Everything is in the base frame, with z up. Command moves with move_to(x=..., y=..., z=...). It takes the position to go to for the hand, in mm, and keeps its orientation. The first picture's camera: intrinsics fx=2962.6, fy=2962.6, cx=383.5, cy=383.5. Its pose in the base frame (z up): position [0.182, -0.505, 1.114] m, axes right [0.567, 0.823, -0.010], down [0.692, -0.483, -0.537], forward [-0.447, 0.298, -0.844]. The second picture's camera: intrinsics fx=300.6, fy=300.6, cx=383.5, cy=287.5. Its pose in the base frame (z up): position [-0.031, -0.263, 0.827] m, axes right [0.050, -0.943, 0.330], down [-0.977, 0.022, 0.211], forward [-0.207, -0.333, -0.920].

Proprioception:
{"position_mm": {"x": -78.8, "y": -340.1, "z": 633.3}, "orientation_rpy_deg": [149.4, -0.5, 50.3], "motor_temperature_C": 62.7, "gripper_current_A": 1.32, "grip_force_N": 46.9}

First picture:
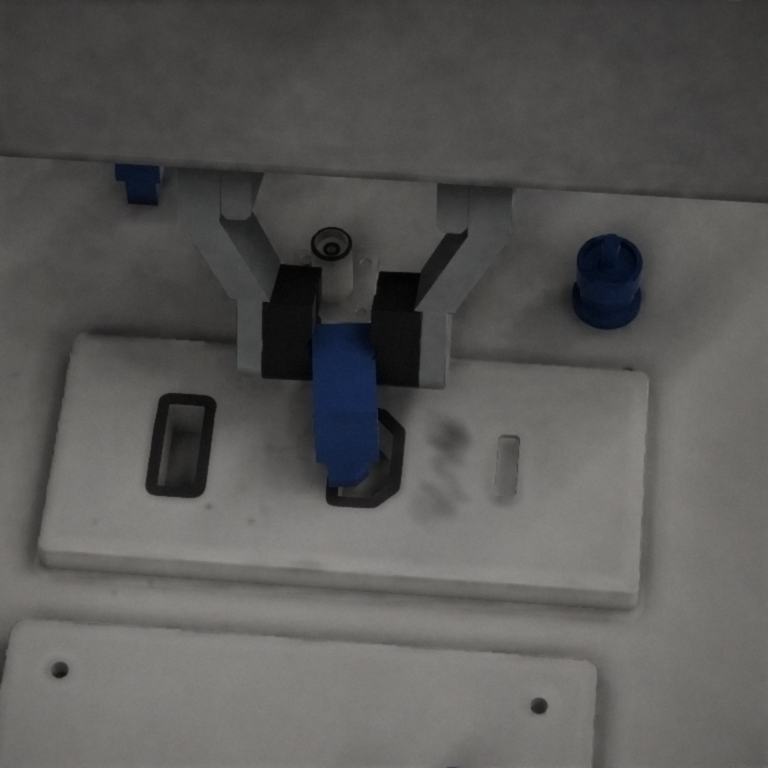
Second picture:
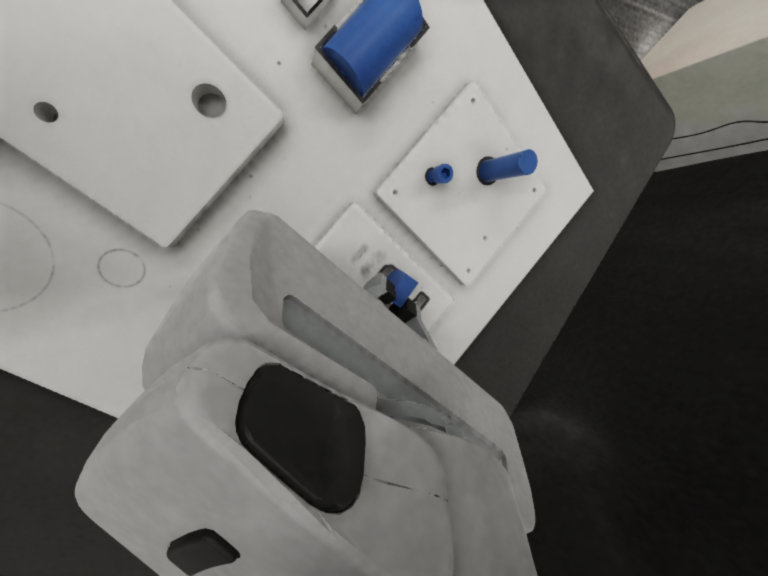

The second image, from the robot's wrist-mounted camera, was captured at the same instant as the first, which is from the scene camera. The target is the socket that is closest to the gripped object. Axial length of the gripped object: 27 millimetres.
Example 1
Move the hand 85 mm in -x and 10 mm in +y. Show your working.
Now at {"x": -78.8, "y": -340.1, "z": 633.3}
Move by {"x": -85.0, "y": 10.0, "z": 0.0}
x: -78.8 - 85.0 = -163.8
y: -340.1 + 10.0 = -330.1
z: 633.3 + 0.0 = 633.3
Final answer: move_to(x=-163.8, y=-330.1, z=633.3)
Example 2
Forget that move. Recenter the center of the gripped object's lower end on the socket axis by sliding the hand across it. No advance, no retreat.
move_to(x=-77.1, y=-337.0, z=633.3)
